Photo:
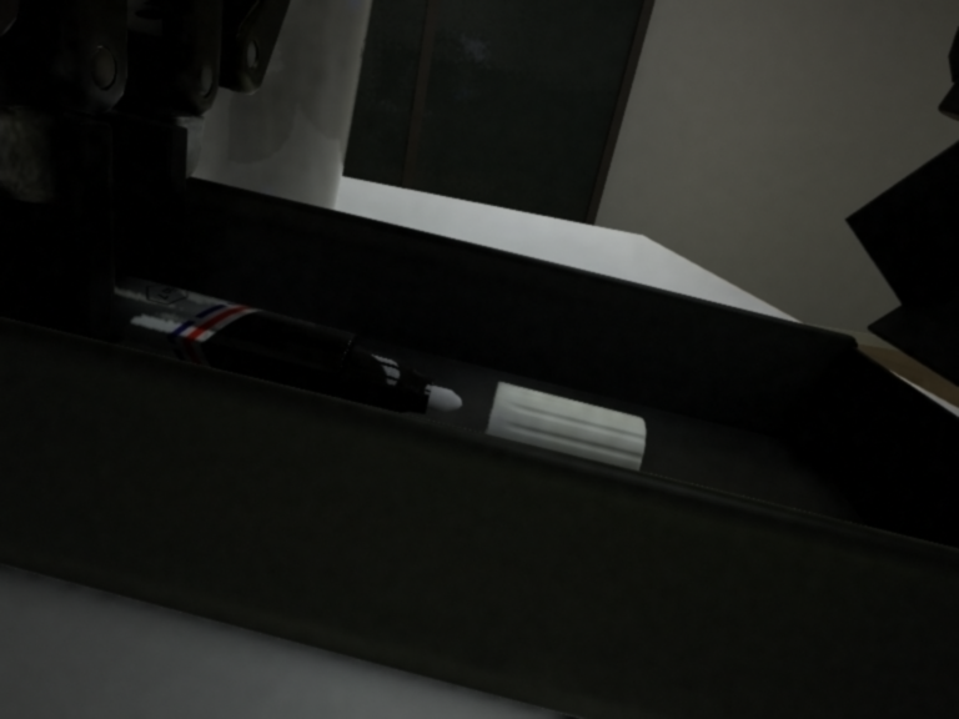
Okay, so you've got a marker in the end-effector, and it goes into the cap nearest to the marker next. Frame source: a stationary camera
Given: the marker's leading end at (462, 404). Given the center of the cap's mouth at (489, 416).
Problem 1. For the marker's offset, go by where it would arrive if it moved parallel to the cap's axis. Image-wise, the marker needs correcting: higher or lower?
Lower

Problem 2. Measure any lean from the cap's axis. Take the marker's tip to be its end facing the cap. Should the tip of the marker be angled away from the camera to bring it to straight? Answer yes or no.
no

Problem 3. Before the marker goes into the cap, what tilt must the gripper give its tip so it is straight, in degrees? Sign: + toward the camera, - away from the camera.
+4.1°

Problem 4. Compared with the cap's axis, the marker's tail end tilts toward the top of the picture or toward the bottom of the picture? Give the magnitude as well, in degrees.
0.4 degrees up

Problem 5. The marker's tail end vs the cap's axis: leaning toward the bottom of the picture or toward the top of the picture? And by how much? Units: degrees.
0.4 degrees up

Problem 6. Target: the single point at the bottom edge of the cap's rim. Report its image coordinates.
(481, 447)

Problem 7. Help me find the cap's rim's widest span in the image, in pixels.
62

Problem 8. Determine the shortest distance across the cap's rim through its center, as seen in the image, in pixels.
1

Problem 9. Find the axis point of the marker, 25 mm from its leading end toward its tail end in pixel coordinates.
(326, 370)

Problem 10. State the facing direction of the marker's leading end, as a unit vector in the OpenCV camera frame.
[0.97, 0.25, 0.04]

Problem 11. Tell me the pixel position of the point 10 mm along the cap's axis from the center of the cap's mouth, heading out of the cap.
(437, 403)

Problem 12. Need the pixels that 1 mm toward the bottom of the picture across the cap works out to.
5.4

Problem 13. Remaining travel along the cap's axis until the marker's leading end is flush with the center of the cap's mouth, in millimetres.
5.2 mm

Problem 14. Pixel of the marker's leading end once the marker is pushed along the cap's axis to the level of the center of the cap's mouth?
(490, 411)
